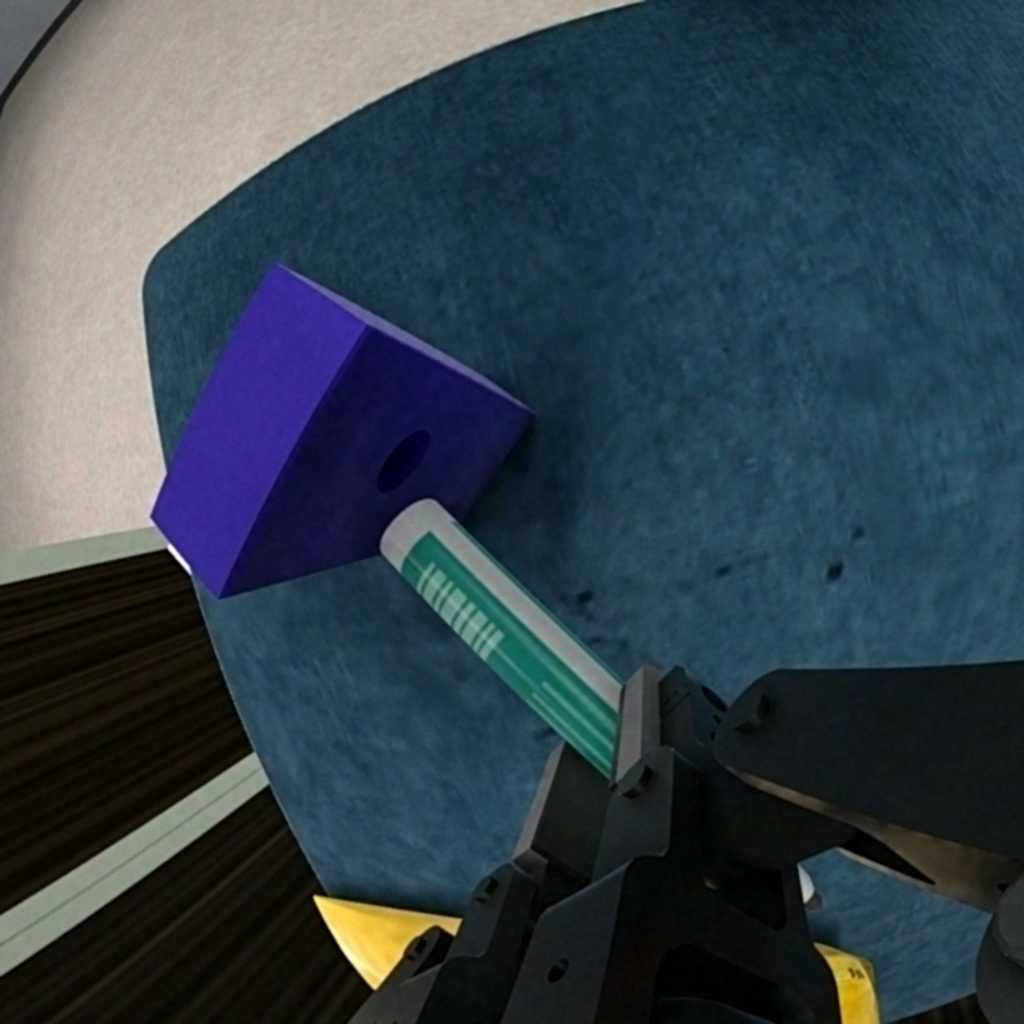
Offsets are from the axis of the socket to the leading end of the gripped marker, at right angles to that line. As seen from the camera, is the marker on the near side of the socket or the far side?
near

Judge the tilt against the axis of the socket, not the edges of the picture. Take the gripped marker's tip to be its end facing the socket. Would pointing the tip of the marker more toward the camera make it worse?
No

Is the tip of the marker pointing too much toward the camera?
No

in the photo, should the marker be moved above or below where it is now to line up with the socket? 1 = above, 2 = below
1

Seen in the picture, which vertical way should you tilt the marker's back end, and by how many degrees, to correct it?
Up, 5°
